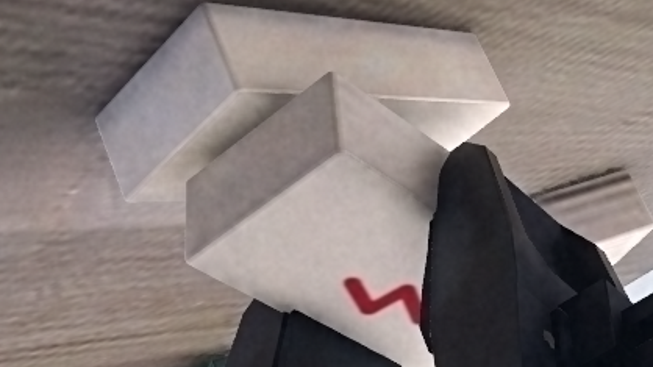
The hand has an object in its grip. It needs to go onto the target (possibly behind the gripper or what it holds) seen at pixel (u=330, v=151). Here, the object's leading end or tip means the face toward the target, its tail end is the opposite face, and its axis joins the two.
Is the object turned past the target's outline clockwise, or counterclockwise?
clockwise
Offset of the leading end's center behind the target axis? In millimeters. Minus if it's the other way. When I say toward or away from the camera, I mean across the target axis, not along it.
-3
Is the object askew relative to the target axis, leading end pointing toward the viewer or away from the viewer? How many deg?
23° away
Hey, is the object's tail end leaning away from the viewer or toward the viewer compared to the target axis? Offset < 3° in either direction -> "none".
toward
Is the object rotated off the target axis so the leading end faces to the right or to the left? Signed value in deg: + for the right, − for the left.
13
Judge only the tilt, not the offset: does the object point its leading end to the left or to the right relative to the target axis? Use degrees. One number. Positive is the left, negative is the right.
-13
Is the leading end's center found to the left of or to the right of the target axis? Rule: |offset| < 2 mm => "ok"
right
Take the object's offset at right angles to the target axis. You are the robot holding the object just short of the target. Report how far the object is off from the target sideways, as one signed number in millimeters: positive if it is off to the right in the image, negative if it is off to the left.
+6 mm
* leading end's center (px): [401, 219]
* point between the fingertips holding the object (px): [414, 252]
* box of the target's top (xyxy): [121, 89, 515, 205]
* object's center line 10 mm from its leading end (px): [409, 272]
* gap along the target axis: 16 mm
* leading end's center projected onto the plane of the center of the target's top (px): [361, 130]
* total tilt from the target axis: 26°
